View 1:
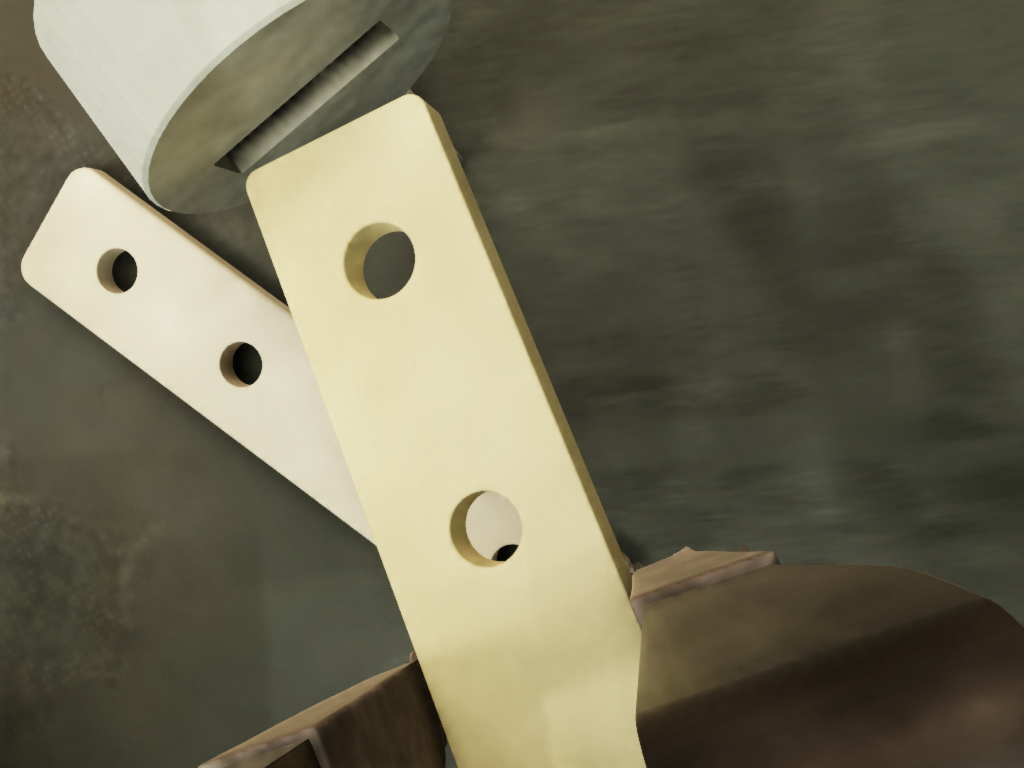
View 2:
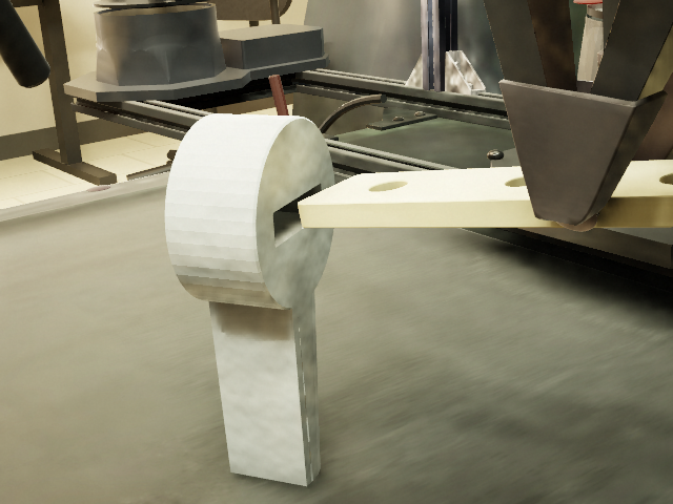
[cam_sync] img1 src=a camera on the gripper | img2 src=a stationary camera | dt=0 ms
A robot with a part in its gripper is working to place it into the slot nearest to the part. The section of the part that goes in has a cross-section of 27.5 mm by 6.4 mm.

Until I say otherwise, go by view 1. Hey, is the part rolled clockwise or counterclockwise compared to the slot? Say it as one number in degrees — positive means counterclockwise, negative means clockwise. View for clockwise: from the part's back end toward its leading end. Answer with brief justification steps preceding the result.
Across its leading end, its midline runs from (253, 181) to (421, 92)
Matched to the slot, that would run from (251, 181) to (423, 93)
So it's rolled about 2° counterclockwise
=> +2

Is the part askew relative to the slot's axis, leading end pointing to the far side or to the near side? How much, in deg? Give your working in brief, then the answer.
If it were straight, the part would be seen about 70° from end-on
It's seen about 65° from end-on
Its back end leans 70 - 65 = 5° to the near side, so its leading end points to the far side
=> 5° to the far side

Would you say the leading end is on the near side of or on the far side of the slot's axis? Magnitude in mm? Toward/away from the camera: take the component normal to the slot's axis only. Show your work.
View 1: leading end at (335, 138), slot at (307, 100)
View 2: leading end at (327, 200), slot at (299, 213)
Let g be the gap along the axis, d the offset away from view 1's camera, and s the offset to the right in view 1
s ≈ 0.1 mm
In view 1 it looks 5.9 mm out along the axis: 0.93 g + 0.38 d = 5.9
In view 2 it looks -4.0 mm across the axis (down is positive): 0.99 d - 0.13 s = -4.0
Solving: g = 8.0 mm, d = -4.0 mm
=> 4.0 mm to the near side

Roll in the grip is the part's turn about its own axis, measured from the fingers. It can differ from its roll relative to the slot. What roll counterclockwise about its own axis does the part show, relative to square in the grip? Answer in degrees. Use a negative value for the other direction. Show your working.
Across its leading end, its midline runs from (253, 181) to (421, 92)
Square in the fingers, that would run from (251, 180) to (423, 94)
So it's rolled about 3° counterclockwise
=> +3
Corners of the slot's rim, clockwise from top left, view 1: (212, 165), (380, 19), (400, 38), (241, 174)
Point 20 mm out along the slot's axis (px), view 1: (392, 215)
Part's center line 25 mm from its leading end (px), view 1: (400, 307)
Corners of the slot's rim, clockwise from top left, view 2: (272, 213), (321, 182), (322, 214), (275, 247)
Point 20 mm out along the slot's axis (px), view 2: (370, 218)
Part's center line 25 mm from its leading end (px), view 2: (409, 198)
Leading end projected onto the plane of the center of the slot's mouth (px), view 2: (299, 198)
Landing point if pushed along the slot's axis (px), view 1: (300, 91)

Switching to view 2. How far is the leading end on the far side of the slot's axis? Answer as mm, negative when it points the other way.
-0.4
